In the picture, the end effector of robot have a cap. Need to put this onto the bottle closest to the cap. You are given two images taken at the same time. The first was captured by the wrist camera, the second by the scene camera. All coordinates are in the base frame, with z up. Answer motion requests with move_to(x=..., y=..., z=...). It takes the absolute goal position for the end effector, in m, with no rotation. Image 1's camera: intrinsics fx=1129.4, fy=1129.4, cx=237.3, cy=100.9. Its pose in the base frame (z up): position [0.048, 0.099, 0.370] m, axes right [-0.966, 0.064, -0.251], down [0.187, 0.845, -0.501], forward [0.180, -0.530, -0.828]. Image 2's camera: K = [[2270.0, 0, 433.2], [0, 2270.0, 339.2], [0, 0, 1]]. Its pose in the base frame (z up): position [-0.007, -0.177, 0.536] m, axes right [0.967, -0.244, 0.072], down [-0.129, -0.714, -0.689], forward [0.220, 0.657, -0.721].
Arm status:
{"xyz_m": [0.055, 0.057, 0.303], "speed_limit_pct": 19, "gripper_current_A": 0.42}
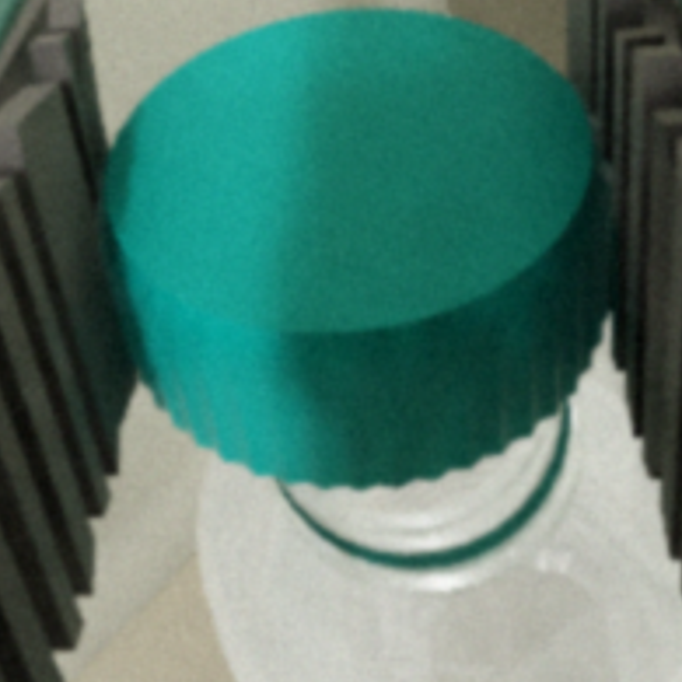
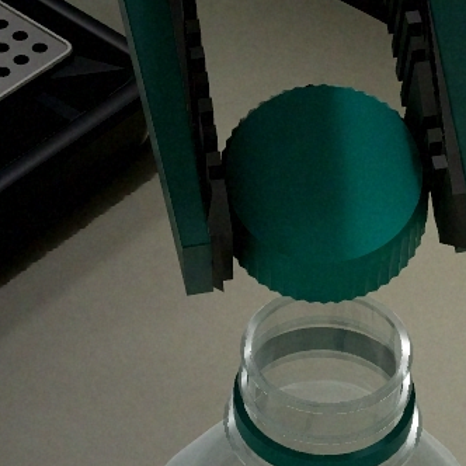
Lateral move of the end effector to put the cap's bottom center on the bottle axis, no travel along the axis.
move_to(x=0.056, y=0.054, z=0.303)

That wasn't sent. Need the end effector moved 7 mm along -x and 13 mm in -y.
move_to(x=0.048, y=0.044, z=0.303)
